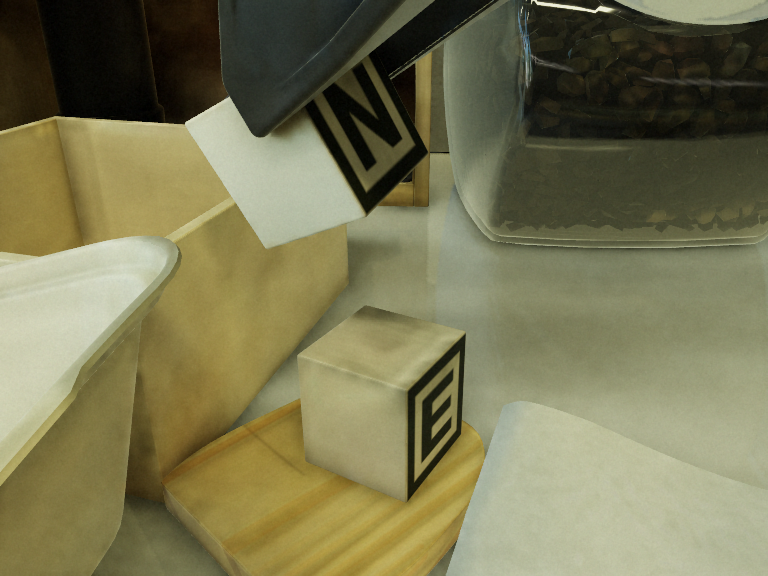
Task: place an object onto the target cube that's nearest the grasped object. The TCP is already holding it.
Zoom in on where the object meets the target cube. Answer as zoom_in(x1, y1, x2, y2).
zoom_in(160, 100, 550, 490)
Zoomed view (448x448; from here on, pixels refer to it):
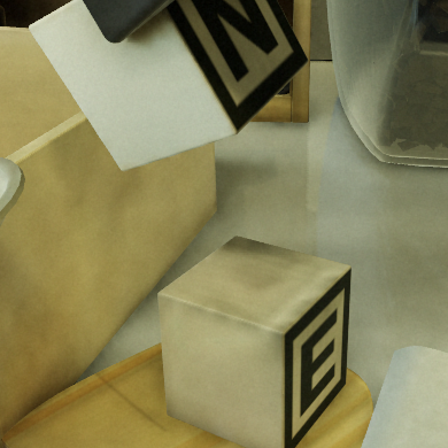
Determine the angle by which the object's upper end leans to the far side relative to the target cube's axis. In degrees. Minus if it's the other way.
+4
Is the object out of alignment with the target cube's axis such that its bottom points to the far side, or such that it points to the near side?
near side
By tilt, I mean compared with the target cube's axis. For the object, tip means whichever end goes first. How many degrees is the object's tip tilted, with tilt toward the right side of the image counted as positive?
28°
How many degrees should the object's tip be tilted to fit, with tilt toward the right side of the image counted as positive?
-28°
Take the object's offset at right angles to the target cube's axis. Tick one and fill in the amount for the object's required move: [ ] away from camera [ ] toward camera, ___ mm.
Toward camera, 3.2 mm
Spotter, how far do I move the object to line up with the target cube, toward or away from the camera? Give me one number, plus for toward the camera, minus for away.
+3.2 mm
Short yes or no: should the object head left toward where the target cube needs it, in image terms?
No
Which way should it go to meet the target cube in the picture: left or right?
Right
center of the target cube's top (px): (257, 277)
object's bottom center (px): (216, 117)
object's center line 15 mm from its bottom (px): (176, 46)
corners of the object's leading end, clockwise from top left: (121, 173), (200, 103), (310, 61), (238, 135)
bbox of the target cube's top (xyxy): [155, 232, 352, 334]
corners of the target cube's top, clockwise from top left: (155, 291), (235, 232), (352, 265), (283, 334)
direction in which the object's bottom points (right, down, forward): [0.47, 0.81, 0.34]
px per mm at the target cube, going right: 4.9
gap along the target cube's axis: 0.0332 m
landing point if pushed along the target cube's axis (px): (221, 270)
